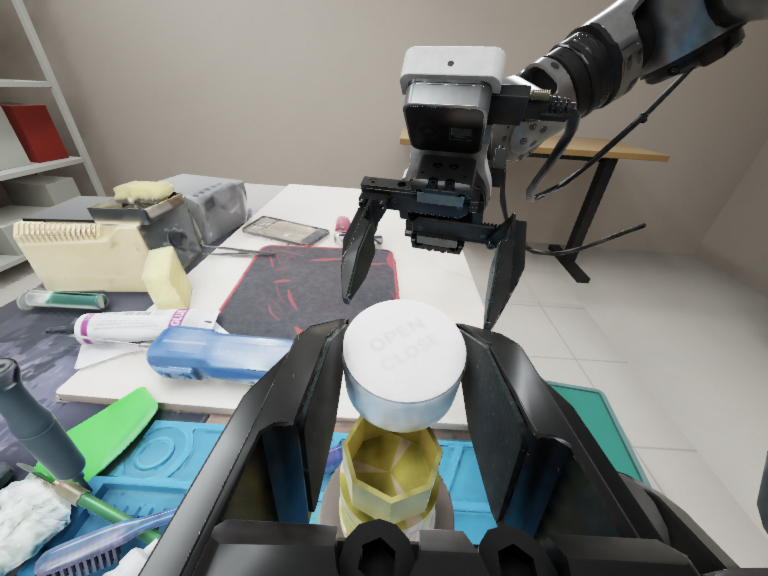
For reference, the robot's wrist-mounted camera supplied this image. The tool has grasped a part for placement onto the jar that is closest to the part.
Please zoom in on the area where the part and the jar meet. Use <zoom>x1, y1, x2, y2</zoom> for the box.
<zoom>260, 306, 530, 576</zoom>
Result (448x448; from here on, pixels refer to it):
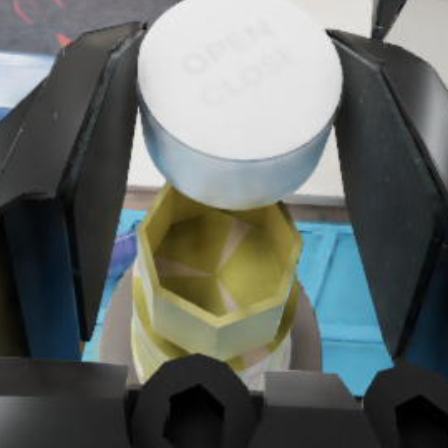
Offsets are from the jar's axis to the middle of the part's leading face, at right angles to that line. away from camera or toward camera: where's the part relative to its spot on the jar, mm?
away from camera, 13.8 mm
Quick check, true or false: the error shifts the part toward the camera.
False
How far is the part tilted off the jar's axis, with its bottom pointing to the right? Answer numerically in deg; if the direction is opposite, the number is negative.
0
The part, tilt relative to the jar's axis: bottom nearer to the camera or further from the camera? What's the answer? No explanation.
further
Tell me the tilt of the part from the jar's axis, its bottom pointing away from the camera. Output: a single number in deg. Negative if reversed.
12
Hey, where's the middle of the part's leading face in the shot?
(233, 116)
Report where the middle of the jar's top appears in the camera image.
(219, 234)
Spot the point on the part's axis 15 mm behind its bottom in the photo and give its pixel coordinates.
(238, 69)
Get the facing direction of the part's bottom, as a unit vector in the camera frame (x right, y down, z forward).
[-0.02, 0.72, 0.70]
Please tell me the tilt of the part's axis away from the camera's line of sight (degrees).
30°
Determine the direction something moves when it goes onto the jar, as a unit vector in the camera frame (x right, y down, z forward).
[-0.05, 0.84, 0.54]
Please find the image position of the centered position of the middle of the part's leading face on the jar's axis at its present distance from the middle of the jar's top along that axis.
(226, 179)
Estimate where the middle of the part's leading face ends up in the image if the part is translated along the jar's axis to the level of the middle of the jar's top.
(227, 170)
